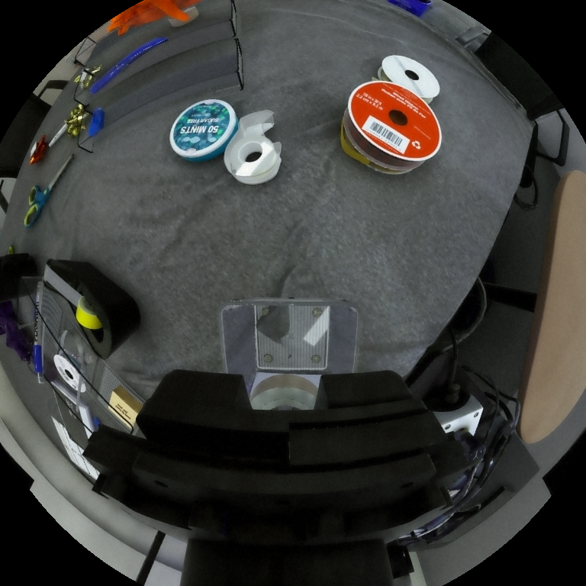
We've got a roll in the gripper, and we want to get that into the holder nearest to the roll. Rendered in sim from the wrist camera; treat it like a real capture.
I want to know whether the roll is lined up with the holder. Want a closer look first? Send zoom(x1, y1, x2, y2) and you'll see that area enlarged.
zoom(140, 250, 390, 500)
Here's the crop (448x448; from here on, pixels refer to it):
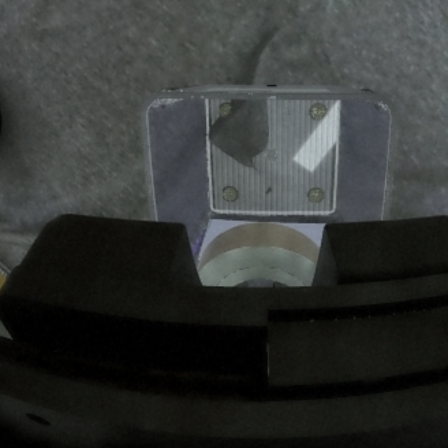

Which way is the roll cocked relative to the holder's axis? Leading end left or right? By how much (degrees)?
1° left

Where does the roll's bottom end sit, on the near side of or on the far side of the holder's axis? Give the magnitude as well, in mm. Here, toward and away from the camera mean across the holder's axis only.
25 mm to the far side

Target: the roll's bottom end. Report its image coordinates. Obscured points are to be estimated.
(262, 277)

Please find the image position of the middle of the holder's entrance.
(267, 214)

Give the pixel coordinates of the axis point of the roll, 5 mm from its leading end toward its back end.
(262, 284)

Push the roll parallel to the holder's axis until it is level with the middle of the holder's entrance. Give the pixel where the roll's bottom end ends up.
(264, 264)

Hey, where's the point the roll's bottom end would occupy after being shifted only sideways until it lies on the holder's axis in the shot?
(266, 226)
